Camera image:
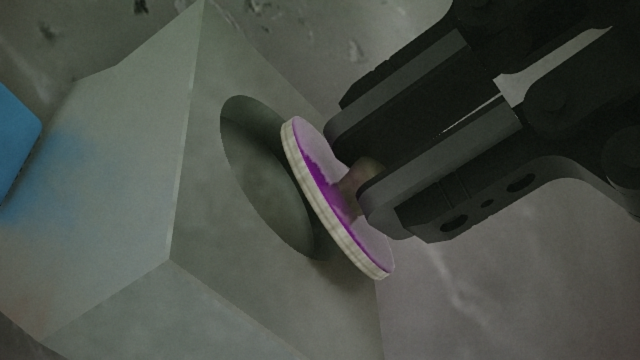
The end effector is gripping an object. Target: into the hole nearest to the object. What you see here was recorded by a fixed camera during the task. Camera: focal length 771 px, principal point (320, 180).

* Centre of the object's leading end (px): (332, 200)
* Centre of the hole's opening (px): (285, 175)
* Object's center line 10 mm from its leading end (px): (368, 178)
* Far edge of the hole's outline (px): (316, 159)
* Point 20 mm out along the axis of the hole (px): (354, 131)
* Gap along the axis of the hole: 0.5 cm
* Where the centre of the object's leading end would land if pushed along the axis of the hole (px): (315, 211)
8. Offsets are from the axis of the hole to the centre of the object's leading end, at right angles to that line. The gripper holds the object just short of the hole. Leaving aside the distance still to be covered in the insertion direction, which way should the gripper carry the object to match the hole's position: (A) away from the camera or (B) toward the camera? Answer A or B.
B
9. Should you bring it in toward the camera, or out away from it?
In toward the camera
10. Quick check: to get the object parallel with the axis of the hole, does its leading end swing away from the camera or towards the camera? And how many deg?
10° away
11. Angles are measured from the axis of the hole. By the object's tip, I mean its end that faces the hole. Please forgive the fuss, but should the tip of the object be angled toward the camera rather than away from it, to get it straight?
No
